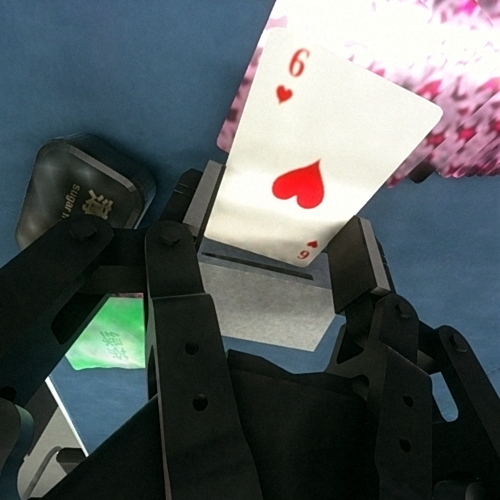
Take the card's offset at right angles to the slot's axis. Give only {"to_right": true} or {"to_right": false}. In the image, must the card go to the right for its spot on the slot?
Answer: {"to_right": true}

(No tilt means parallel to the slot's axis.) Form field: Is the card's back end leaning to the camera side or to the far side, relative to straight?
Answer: The back end leans 15.1° to the camera side.

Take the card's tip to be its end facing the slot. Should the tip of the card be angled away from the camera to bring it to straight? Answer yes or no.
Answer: no

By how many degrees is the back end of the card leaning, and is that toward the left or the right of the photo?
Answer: 9.4°, toward the right.
